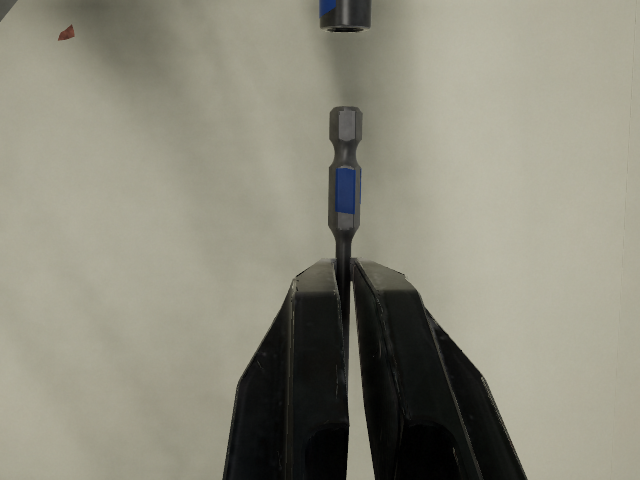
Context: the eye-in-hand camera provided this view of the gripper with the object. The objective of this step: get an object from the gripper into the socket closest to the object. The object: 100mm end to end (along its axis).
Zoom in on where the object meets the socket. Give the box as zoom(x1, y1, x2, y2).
zoom(180, 0, 450, 270)
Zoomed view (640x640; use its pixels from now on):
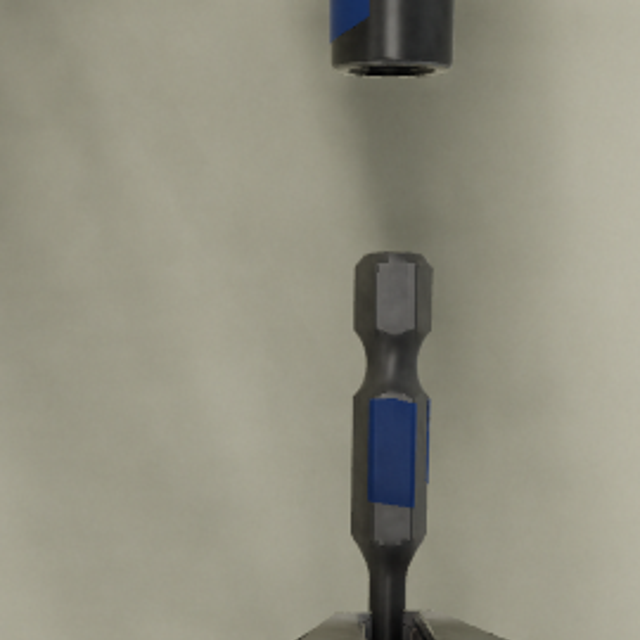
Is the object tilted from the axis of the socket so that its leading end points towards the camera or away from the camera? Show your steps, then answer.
If it were straight, the object would be seen about 92° from end-on
It's seen about 84° from end-on
Its tail end leans 92 - 84 = 8° towards the camera, so its leading end points away from the camera
Final answer: away
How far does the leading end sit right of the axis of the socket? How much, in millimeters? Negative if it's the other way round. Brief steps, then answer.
Leading end at (393, 254), socket at (391, 71)
Gap along the axis ≈ 14.9 mm
Pushed straight in, it lands at (396, 75)
Its miss has a component of 5.1 px right
Scale that way ≈ 11.79 px/mm
Offset = 5.1 / 11.79 = 0.4 mm
Final answer: 0.4
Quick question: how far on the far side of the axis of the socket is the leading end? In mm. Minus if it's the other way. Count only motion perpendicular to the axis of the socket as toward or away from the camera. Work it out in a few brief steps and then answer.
Leading end at (393, 254), socket at (391, 71)
Gap along the axis ≈ 14.9 mm
Pushed straight in, it lands at (396, 75)
Its miss has a component of 3.7 px away from the camera
Scale that way ≈ 1.36 px/mm
Offset = 3.7 / 1.36 = 2.7 mm
Final answer: 2.7
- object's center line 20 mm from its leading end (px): (389, 476)
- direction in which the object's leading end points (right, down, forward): [0.01, -0.99, -0.16]
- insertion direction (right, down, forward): [0.00, -0.95, -0.30]
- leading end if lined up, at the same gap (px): (389, 255)
